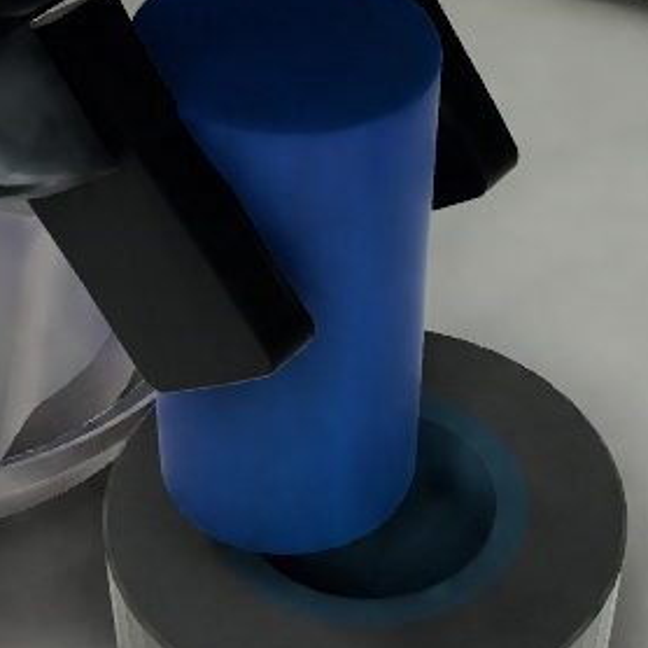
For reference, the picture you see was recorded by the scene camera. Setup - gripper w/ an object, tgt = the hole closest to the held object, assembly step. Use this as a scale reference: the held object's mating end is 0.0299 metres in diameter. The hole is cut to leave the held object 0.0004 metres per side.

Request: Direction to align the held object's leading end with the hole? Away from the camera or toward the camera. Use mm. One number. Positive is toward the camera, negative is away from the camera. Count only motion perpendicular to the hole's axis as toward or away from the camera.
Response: 2.5
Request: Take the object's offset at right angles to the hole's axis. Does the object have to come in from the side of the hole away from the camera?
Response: Yes
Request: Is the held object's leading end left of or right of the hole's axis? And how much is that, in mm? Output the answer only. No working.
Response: 9.5 mm left
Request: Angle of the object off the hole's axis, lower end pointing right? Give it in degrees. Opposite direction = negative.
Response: -1
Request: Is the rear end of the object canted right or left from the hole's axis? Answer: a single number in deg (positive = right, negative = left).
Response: 1
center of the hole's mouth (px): x=369, y=499
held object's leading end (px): x=289, y=458
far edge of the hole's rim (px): x=367, y=408
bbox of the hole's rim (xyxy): [240, 408, 495, 598]
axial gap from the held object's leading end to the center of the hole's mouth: 4.4 mm
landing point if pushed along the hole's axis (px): x=290, y=483
